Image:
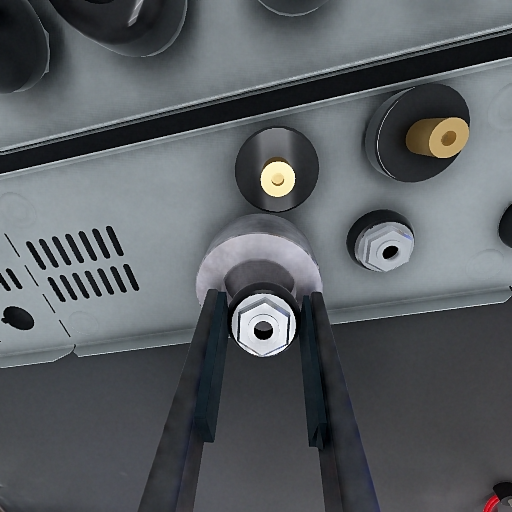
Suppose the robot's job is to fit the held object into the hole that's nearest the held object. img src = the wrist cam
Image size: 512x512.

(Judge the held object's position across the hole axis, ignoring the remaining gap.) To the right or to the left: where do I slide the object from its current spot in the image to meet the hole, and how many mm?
To the left, 2.6 mm
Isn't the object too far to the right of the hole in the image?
Yes
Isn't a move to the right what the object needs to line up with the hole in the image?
No
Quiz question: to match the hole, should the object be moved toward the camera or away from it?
Toward it
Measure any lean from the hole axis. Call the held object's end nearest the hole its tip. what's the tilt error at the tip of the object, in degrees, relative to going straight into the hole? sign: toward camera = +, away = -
-20.3°
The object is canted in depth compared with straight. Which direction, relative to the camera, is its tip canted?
Away from the camera
